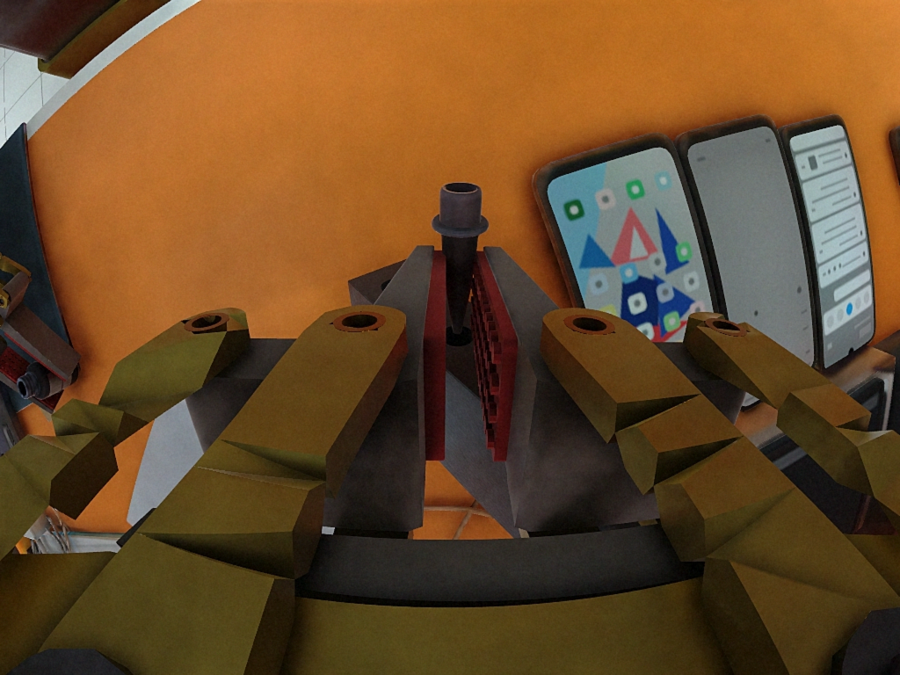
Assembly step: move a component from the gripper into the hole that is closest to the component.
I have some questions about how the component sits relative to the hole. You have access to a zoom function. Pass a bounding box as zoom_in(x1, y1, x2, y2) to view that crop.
zoom_in(350, 230, 530, 410)
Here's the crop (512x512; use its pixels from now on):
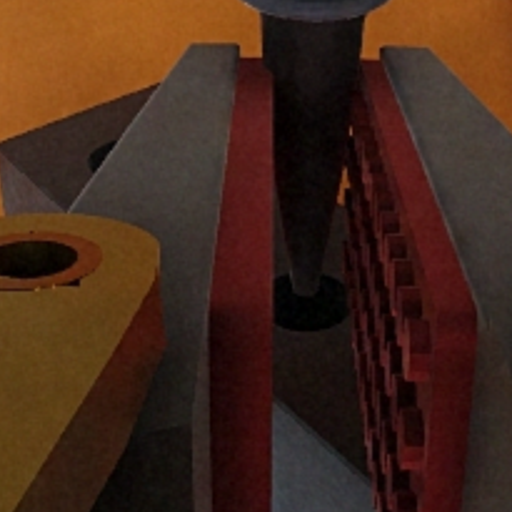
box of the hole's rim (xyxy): [257, 271, 353, 332]
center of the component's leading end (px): [305, 291]
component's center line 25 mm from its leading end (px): [311, 62]
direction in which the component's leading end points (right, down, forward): [-0.01, 0.79, 0.62]
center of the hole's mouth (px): [305, 300]
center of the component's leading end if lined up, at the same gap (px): [306, 258]
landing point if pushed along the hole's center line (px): [303, 335]
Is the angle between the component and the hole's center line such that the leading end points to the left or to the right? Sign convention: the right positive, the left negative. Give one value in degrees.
0
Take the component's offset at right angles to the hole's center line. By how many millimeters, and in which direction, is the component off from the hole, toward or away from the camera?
5 mm toward the camera
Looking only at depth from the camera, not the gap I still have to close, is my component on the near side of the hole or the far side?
It's on the near side.
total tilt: 1°
